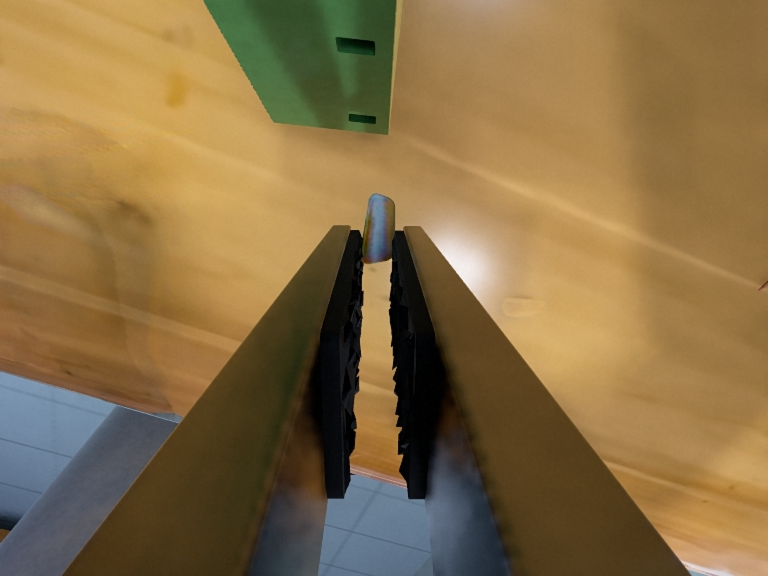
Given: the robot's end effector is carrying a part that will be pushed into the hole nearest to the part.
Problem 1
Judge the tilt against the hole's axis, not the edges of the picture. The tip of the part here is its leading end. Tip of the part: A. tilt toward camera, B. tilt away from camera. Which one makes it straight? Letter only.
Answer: B
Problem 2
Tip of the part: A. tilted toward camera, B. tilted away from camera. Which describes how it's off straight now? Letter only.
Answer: A
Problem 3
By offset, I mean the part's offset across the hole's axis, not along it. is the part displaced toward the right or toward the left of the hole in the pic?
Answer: toward the right
